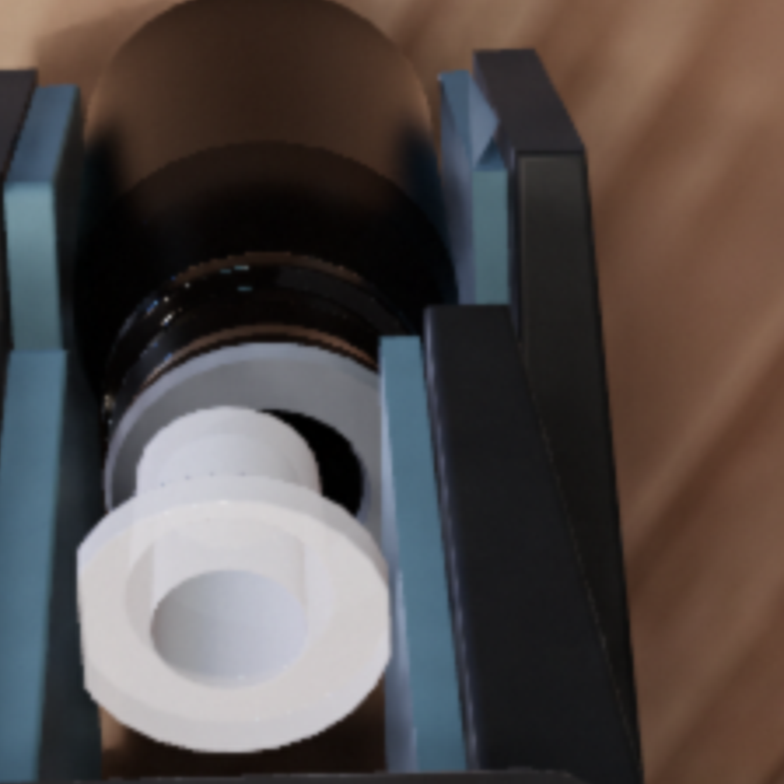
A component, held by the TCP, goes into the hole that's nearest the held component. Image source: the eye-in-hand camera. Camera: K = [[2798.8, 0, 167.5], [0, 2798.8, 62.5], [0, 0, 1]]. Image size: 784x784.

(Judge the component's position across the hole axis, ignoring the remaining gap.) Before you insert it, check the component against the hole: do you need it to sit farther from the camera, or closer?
Farther
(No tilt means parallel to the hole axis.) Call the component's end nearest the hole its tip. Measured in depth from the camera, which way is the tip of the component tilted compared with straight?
Toward the camera
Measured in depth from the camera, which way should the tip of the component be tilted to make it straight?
Away from the camera
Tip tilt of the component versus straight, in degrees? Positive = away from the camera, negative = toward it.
-5°
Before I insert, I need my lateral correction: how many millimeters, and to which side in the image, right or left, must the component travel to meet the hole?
2 mm, right
